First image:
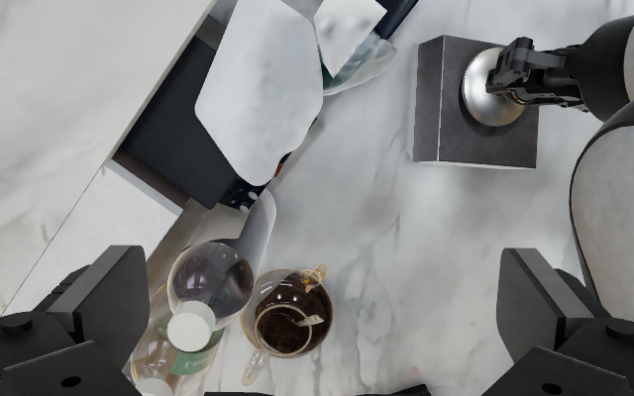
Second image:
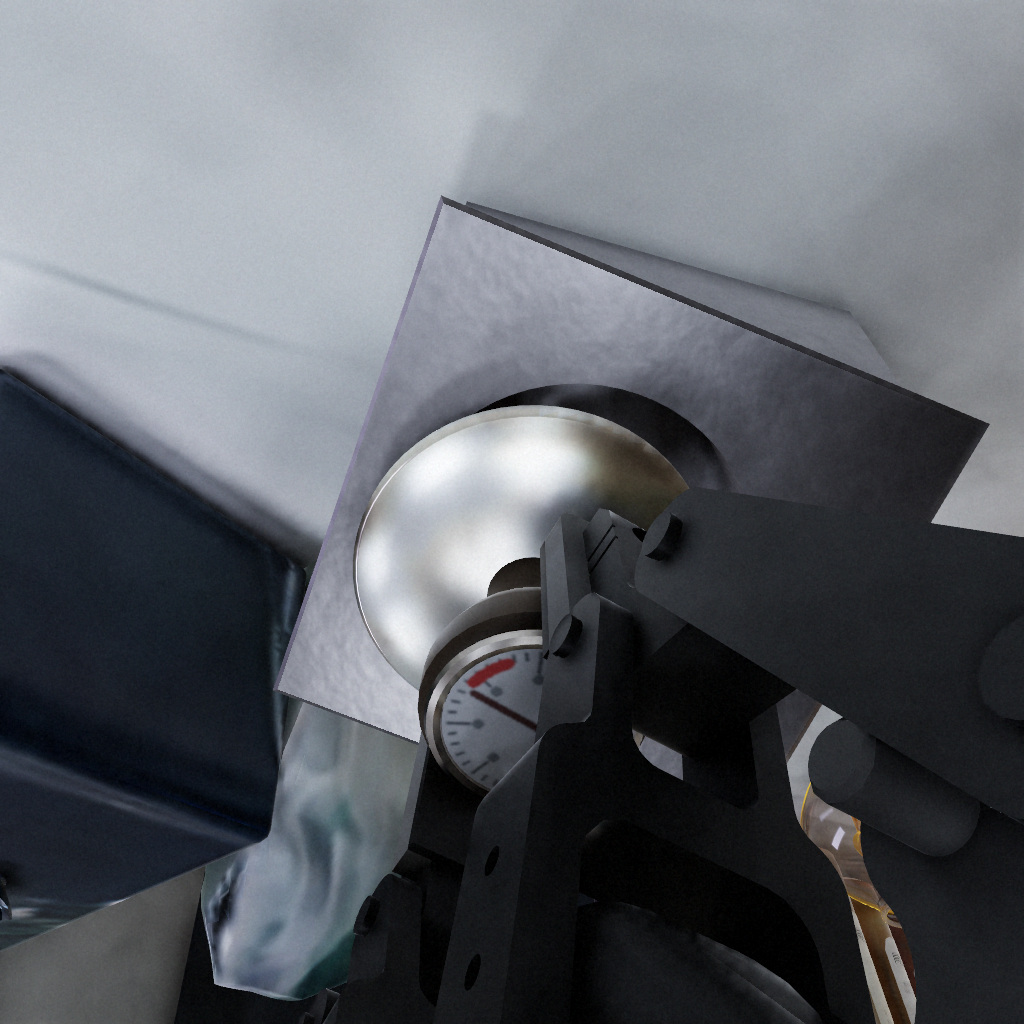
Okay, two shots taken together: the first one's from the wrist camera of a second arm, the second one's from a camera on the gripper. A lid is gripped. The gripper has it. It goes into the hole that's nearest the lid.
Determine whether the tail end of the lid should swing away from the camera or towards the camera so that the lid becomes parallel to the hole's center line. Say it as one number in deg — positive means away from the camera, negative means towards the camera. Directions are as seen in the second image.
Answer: -6
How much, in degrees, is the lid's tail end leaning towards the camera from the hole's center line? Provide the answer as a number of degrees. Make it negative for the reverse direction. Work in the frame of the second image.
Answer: -6
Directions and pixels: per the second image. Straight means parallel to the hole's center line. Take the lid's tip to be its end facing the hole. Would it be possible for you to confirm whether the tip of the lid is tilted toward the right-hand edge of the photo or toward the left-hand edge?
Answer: It is tilted toward the left-hand edge.
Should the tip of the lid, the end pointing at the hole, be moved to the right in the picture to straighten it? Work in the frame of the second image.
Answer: Yes
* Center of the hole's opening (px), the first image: (491, 97)
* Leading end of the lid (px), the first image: (496, 87)
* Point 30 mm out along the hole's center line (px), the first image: (513, 93)
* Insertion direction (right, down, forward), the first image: [-0.38, -0.03, 0.92]
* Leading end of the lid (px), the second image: (532, 576)
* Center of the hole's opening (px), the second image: (573, 561)
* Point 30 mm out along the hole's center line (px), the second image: (574, 621)
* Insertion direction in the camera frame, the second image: [0.06, -0.30, 0.95]
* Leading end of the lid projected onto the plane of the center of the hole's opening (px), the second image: (533, 560)
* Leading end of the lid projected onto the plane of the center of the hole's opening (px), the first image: (489, 88)
